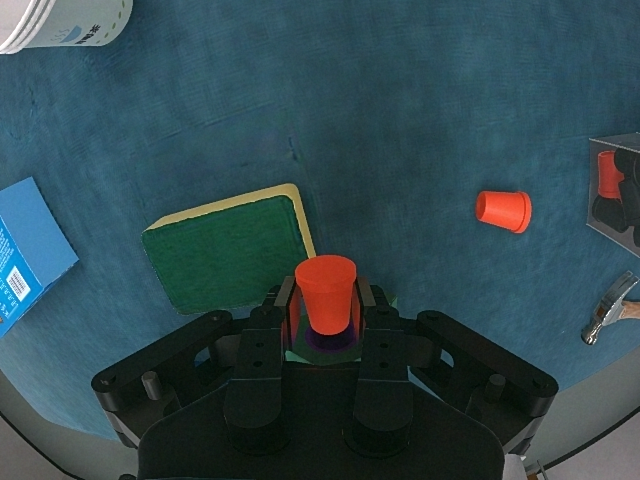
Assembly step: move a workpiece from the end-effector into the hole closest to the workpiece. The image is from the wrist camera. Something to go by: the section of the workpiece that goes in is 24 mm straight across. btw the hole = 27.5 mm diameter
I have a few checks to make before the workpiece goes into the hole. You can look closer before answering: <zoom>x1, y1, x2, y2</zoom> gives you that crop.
<zoom>230, 220, 410, 400</zoom>
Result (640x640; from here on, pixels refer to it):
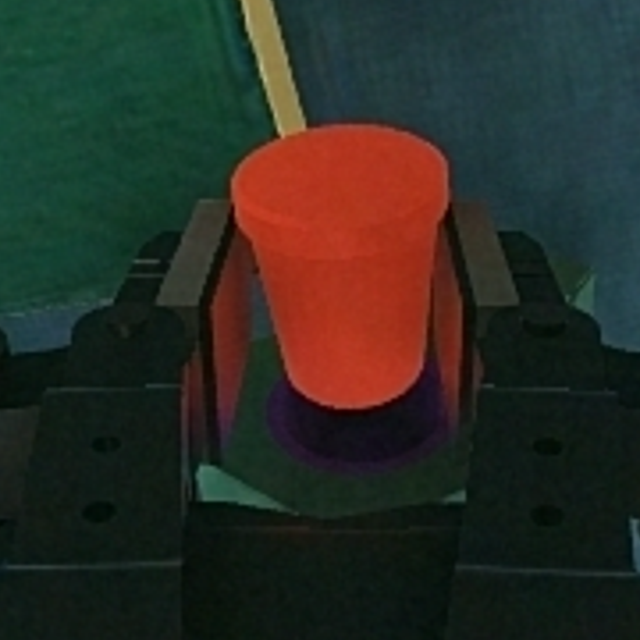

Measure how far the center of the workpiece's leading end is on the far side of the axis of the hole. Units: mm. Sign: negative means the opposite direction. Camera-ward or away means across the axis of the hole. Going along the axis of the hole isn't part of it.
-11.1

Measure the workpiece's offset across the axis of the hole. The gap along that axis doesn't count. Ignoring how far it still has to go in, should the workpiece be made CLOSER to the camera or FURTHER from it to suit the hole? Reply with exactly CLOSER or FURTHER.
FURTHER

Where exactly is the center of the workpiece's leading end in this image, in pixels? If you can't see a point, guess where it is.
[355, 367]

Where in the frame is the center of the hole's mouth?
[363, 405]

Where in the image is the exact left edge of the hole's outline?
[281, 411]

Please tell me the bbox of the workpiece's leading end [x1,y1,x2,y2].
[287, 327, 423, 411]

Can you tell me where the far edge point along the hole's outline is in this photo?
[358, 354]

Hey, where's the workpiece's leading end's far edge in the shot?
[352, 327]

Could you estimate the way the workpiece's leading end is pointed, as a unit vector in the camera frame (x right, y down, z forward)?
[0.08, 0.92, 0.38]

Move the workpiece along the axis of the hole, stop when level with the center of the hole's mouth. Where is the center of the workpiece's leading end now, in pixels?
[362, 451]
